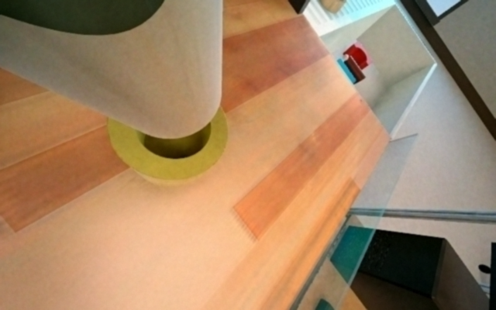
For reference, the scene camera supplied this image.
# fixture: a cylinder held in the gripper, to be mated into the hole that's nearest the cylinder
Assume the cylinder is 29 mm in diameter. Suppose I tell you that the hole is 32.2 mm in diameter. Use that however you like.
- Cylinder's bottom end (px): (170, 89)
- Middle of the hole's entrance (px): (175, 124)
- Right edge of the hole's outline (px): (211, 126)
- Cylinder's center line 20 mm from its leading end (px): (135, 34)
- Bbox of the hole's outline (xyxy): [133, 93, 210, 158]
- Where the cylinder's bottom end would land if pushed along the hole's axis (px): (171, 129)
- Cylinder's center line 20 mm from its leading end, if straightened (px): (168, 23)
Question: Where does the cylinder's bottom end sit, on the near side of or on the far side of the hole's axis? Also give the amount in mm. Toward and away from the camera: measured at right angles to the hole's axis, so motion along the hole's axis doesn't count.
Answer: Near side, 2.7 mm
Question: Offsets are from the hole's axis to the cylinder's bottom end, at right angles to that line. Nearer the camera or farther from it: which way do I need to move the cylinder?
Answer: Farther from it.
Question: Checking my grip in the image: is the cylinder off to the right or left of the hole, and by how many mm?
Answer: Left, 1.6 mm
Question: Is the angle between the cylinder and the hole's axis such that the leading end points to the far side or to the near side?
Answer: Far side
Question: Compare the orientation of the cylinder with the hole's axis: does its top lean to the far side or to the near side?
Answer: Near side
